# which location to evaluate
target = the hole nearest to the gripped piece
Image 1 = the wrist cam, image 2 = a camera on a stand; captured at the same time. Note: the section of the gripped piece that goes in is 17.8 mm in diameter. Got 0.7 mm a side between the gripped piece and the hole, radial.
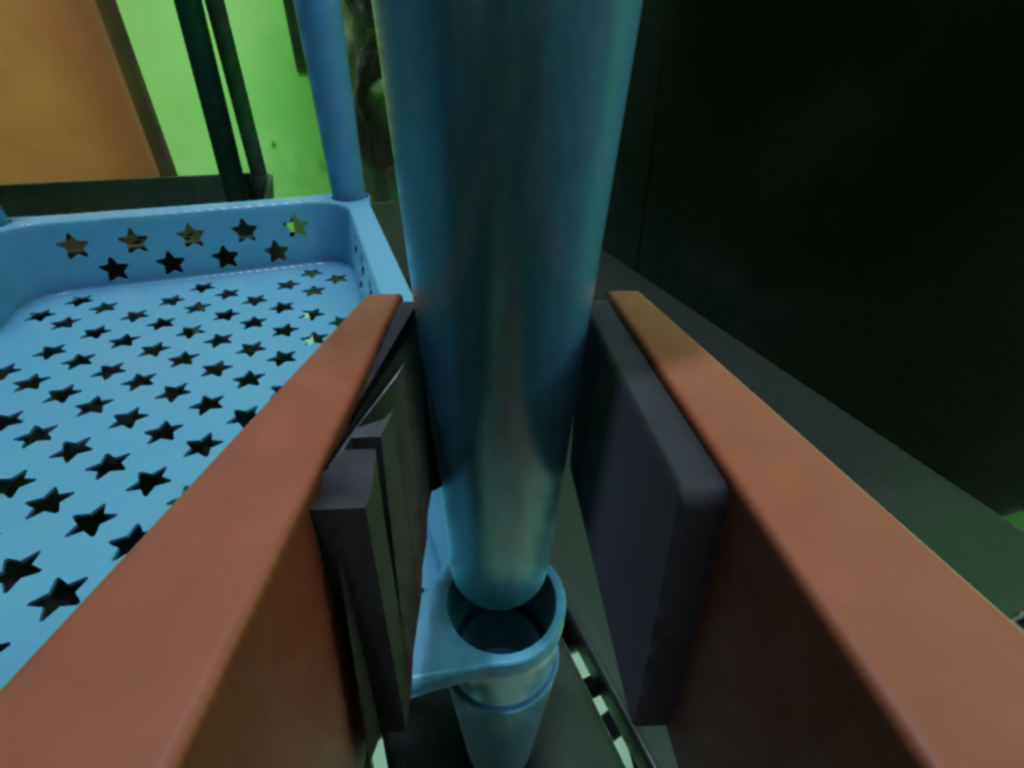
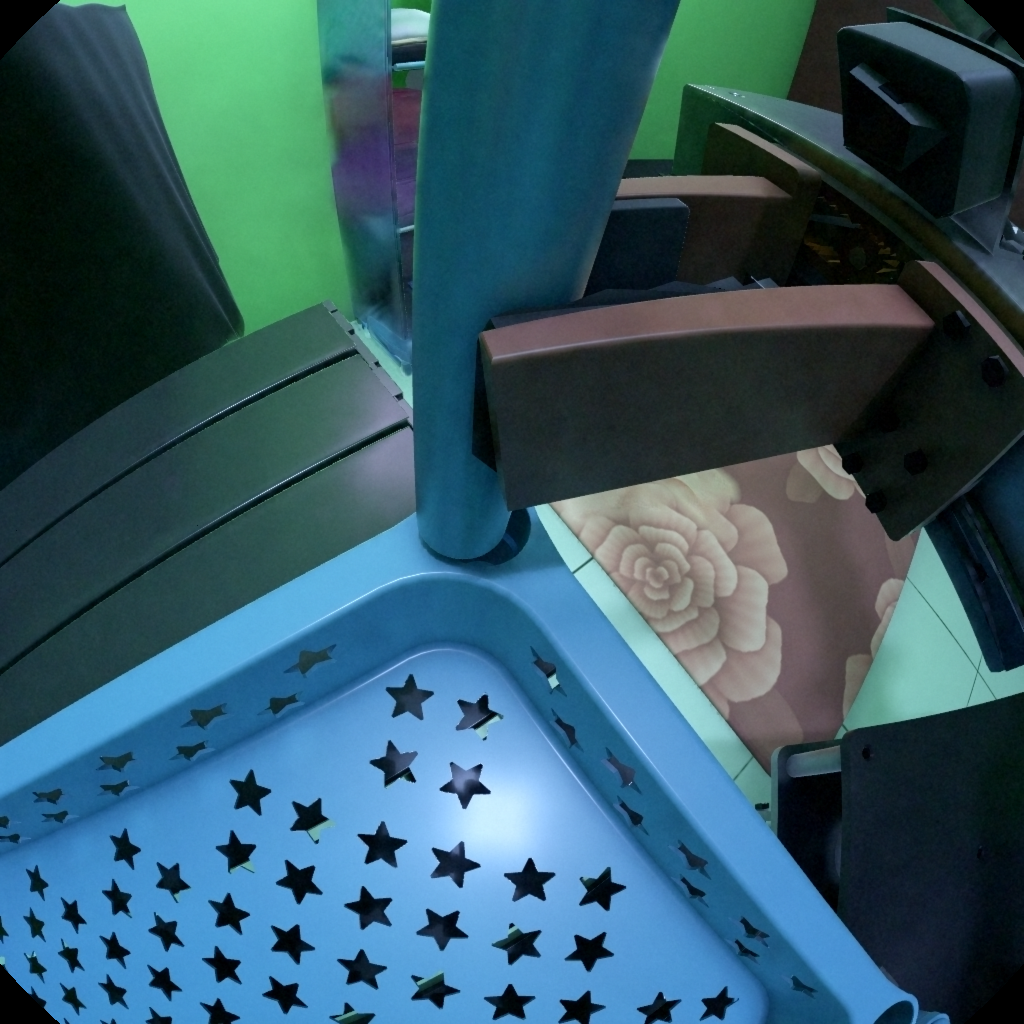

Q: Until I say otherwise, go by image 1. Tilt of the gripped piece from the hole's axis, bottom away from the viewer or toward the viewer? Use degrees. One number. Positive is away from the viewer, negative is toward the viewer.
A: +4.4
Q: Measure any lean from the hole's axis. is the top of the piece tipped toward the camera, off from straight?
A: yes
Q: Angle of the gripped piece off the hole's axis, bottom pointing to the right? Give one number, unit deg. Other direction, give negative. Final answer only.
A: 0.0
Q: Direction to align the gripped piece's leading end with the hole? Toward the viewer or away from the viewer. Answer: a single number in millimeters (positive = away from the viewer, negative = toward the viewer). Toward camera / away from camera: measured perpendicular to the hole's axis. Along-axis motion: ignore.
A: -4.7
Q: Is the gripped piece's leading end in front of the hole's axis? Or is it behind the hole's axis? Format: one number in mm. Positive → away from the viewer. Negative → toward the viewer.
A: +4.7
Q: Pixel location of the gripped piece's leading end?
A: x=499, y=565
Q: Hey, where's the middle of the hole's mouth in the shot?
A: x=501, y=597
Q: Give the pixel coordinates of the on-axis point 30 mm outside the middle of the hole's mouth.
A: x=503, y=482
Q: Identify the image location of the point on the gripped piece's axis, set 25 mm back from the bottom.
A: x=500, y=480
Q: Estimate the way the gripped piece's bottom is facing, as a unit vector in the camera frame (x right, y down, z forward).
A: [-0.02, 0.76, 0.65]
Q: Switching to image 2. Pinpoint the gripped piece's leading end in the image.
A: x=461, y=521
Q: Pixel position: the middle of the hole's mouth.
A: x=483, y=522
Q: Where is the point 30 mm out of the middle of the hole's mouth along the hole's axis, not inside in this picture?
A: x=490, y=422
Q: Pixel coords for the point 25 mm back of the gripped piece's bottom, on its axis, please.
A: x=473, y=437
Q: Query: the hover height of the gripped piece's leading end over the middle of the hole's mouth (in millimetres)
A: 2.7
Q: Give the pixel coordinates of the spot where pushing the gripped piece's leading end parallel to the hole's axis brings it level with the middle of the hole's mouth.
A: x=461, y=528
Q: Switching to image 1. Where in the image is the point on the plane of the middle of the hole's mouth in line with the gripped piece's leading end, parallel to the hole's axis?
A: x=499, y=574
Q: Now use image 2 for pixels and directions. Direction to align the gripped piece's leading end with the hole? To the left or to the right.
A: right
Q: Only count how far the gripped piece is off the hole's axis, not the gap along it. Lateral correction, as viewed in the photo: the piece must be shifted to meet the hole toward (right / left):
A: Right
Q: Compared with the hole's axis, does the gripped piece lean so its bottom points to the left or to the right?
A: left
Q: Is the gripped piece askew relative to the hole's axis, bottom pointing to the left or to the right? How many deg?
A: 4.3° left
